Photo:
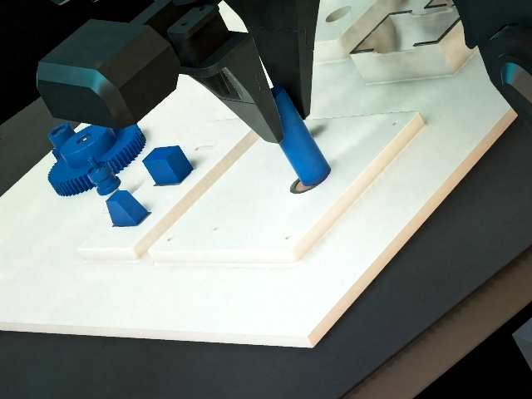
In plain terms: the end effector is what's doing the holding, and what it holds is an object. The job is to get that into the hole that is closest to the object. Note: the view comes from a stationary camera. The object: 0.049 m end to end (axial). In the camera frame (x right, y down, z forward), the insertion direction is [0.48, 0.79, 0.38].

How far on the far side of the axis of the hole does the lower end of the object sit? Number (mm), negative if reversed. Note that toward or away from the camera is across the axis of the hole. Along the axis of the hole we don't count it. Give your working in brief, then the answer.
Leading end at (317, 177), hole at (309, 180)
Gap along the axis ≈ 0.2 mm
Pushed straight in, it lands at (317, 177)
Its miss has a component of 1.4 px toward the camera
Scale that way ≈ 0.79 px/mm
Offset = 1.4 / 0.79 = 1.8 mm
Final answer: -1.8
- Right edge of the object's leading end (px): (331, 168)
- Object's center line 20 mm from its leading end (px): (297, 144)
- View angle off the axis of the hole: 67°
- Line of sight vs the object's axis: 67°
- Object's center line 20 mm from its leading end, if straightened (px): (297, 144)
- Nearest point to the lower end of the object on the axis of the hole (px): (309, 179)
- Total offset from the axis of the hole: 4.2 mm
